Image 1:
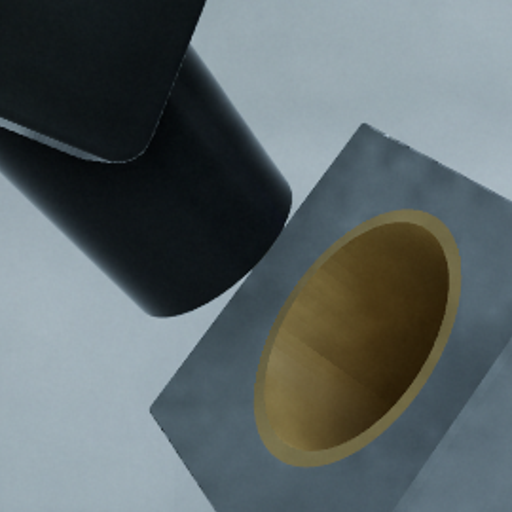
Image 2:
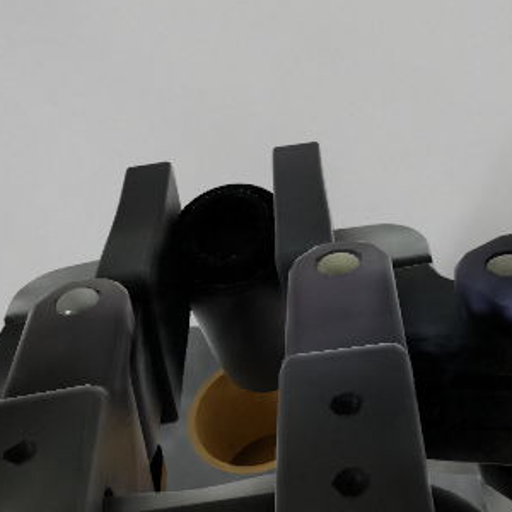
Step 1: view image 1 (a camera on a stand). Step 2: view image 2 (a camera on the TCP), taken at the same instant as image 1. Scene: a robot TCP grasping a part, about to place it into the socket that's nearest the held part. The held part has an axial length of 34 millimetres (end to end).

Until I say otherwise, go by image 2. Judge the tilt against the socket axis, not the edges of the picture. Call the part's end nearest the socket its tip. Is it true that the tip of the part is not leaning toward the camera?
Yes

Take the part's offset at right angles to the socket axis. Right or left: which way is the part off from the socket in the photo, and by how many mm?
Right, 5 mm

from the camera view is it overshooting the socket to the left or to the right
to the right

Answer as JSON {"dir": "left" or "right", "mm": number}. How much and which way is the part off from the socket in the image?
{"dir": "right", "mm": 5}
